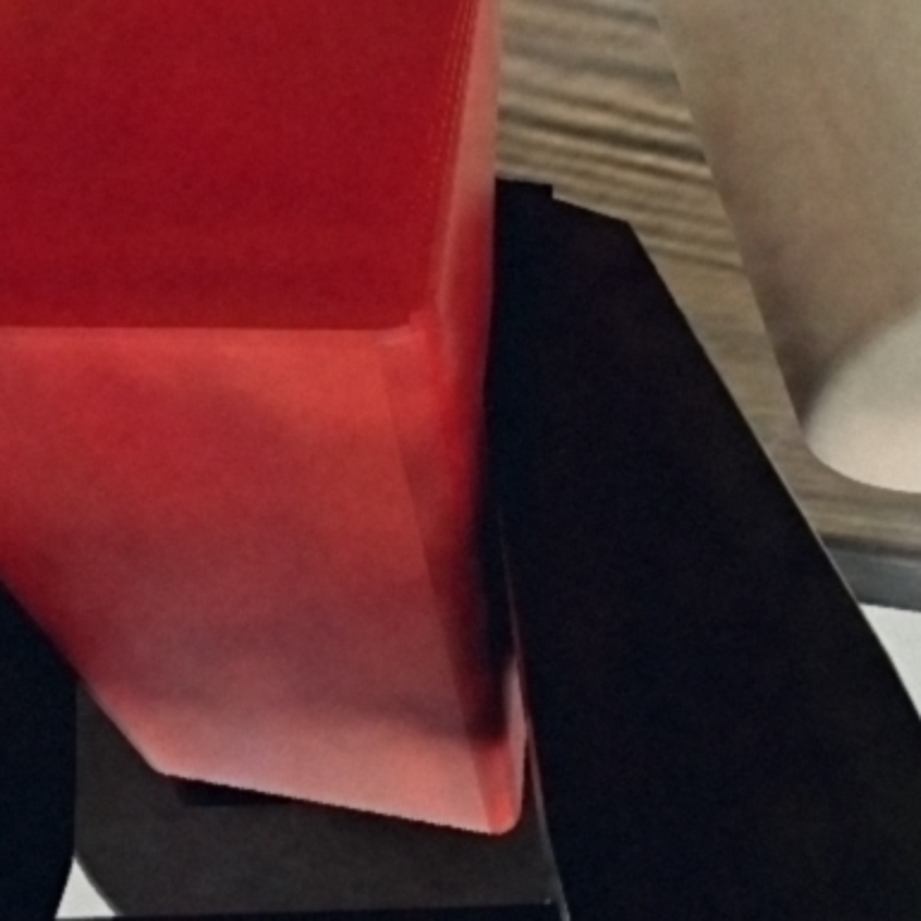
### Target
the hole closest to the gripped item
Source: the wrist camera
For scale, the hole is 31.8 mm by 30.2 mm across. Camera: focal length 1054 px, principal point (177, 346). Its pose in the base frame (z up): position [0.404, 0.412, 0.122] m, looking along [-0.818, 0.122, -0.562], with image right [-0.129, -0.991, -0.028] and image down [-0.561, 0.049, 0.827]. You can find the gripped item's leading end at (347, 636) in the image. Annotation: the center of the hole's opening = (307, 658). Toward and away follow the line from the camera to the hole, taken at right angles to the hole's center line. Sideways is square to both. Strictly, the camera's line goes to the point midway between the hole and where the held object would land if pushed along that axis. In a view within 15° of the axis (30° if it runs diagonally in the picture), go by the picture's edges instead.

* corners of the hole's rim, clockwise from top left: (175, 549), (433, 519), (471, 793), (171, 808)
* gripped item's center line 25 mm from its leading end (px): (289, 488)
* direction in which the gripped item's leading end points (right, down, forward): [0.29, 0.62, 0.73]
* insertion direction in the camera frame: [0.29, 0.54, 0.79]
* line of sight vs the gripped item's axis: 26°
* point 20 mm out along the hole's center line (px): (268, 594)
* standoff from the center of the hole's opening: 25.2 mm
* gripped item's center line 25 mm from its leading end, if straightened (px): (290, 519)

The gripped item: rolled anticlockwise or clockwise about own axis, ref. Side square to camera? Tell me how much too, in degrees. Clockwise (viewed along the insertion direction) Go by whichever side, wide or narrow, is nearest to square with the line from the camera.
29° clockwise

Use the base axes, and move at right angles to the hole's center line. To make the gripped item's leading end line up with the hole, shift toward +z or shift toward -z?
-z

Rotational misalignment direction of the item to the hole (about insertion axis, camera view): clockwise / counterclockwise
clockwise

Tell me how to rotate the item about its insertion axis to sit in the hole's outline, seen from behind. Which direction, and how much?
Counterclockwise, 13 degrees

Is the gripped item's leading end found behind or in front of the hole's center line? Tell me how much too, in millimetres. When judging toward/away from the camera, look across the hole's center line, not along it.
9.4 mm in front

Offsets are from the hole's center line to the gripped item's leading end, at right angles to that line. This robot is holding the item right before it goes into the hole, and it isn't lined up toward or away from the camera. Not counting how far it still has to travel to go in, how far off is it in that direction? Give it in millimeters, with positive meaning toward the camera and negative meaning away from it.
+9.4 mm

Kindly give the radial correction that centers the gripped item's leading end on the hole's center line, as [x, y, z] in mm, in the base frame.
[-1.3, 8.1, -6.5]

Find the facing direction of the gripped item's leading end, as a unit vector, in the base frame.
[-0.98, -0.16, 0.10]

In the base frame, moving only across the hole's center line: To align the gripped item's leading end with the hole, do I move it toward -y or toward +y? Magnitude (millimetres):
8.1 mm +y

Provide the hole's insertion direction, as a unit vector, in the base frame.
[-0.99, -0.16, 0.00]

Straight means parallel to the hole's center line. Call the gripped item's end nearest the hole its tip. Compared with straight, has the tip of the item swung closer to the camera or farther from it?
closer

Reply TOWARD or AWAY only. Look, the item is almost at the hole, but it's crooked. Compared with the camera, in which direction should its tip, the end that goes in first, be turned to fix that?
AWAY

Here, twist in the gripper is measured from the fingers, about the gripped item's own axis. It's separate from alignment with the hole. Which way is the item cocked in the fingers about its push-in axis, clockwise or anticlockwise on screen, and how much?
clockwise, 13°

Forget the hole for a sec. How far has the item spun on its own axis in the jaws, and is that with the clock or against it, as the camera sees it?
13 degrees with the clock
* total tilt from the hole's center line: 6°
